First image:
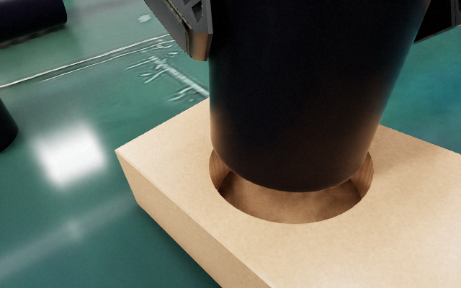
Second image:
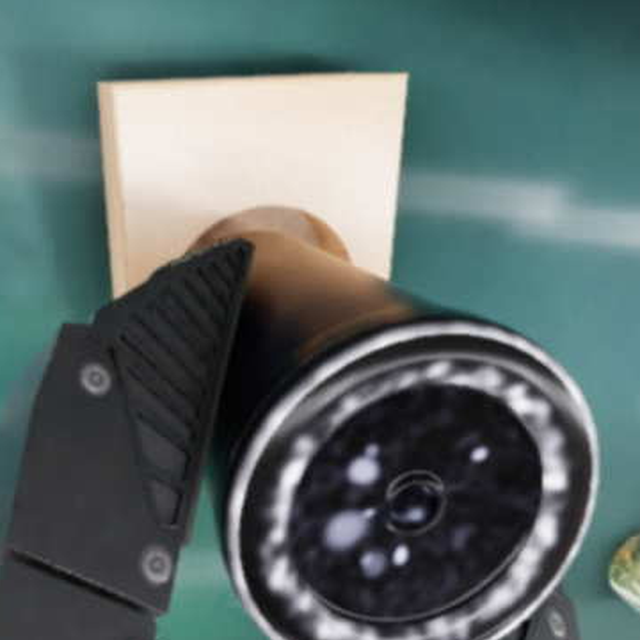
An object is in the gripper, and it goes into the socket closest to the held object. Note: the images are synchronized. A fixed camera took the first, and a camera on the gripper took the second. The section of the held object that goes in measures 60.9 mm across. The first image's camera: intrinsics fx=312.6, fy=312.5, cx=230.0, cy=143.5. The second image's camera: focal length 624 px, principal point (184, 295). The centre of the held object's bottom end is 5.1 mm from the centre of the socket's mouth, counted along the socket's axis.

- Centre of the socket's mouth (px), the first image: (287, 158)
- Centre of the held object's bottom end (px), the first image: (286, 135)
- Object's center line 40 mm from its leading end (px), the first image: (303, 38)
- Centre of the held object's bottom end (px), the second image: (251, 328)
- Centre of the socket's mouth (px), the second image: (263, 304)
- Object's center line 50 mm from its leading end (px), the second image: (310, 392)
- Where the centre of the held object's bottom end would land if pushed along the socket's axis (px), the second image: (246, 322)
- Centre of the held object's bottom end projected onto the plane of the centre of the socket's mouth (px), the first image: (285, 145)

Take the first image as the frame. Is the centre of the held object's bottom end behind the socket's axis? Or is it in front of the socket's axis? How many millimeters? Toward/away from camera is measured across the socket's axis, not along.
Behind, 7.8 mm

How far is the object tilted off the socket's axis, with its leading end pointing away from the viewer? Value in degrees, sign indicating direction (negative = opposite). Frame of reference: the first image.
0
